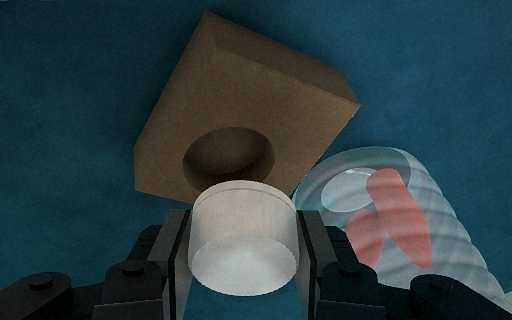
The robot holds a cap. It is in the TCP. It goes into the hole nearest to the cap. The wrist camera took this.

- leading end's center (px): (244, 214)
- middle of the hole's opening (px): (229, 163)
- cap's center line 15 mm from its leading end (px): (244, 252)
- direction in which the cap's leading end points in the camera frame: [-0.01, -0.67, 0.74]
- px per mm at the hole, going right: 2.8
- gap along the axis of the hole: 26.6 mm
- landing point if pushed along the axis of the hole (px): (230, 158)
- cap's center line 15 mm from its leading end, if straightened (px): (253, 251)
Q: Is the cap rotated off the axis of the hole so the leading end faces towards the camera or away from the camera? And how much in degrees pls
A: 2° away
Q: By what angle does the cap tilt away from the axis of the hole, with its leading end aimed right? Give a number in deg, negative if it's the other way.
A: +11
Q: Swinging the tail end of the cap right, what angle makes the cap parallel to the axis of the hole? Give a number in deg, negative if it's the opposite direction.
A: +11
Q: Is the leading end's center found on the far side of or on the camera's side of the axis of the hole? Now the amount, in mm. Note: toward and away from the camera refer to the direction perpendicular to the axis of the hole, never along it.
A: 2.1 mm to the camera's side
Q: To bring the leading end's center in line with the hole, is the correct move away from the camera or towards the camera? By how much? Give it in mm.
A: 2.1 mm away
